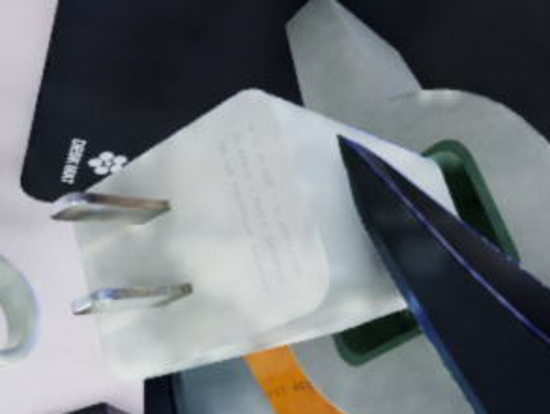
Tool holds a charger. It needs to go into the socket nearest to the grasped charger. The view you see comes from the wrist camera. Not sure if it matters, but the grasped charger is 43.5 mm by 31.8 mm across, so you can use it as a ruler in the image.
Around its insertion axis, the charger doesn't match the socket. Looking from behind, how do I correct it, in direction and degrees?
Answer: Counter-clockwise by 7°
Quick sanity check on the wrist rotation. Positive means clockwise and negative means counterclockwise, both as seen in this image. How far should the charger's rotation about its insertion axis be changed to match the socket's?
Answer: -7°
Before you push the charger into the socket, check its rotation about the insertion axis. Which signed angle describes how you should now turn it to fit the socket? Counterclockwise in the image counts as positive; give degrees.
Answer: +7°
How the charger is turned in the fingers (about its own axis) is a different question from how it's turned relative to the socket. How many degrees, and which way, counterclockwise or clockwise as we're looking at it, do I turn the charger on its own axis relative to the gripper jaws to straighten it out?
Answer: 10 degrees counterclockwise
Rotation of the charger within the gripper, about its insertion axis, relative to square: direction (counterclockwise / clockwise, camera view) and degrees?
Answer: clockwise, 10°
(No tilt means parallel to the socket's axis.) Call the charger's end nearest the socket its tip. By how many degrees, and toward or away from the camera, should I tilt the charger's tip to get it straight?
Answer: 11 degrees, toward the camera.
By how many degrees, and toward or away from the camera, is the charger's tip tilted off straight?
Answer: 11 degrees, away from the camera.
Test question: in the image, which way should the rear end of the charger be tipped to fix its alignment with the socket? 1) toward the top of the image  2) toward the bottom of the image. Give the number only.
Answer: 1
